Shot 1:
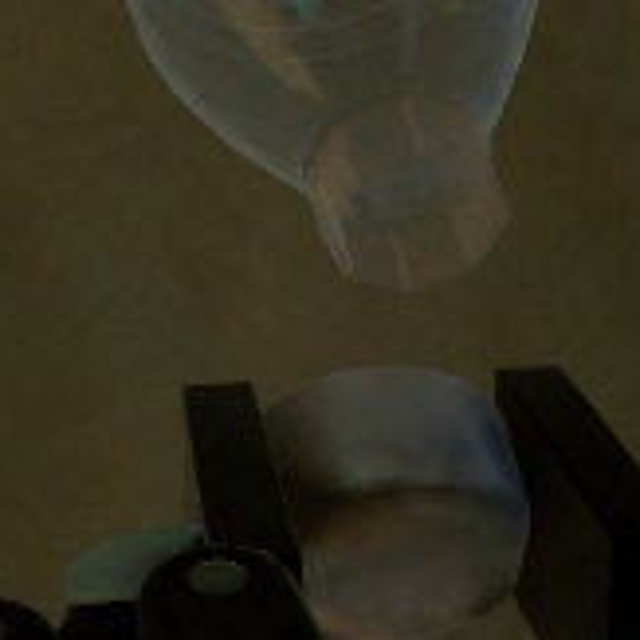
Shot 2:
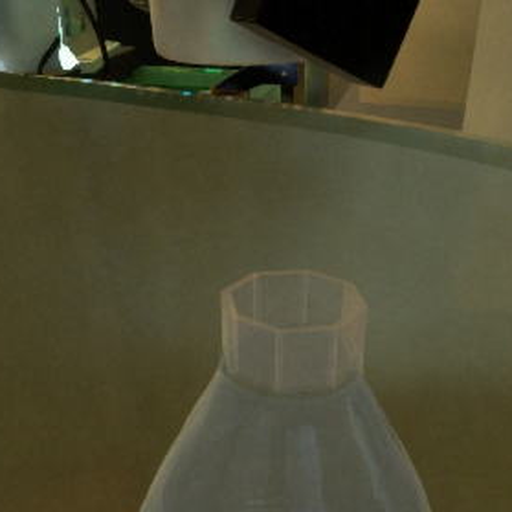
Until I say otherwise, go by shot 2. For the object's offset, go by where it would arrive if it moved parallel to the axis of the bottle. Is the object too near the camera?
No
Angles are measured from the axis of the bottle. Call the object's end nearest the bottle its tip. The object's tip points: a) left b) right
b
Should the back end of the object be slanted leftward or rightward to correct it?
It should be slanted rightward.
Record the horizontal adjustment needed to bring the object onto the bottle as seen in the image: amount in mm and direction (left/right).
6.4 mm right
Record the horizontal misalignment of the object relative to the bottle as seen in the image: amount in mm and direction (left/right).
6.4 mm left
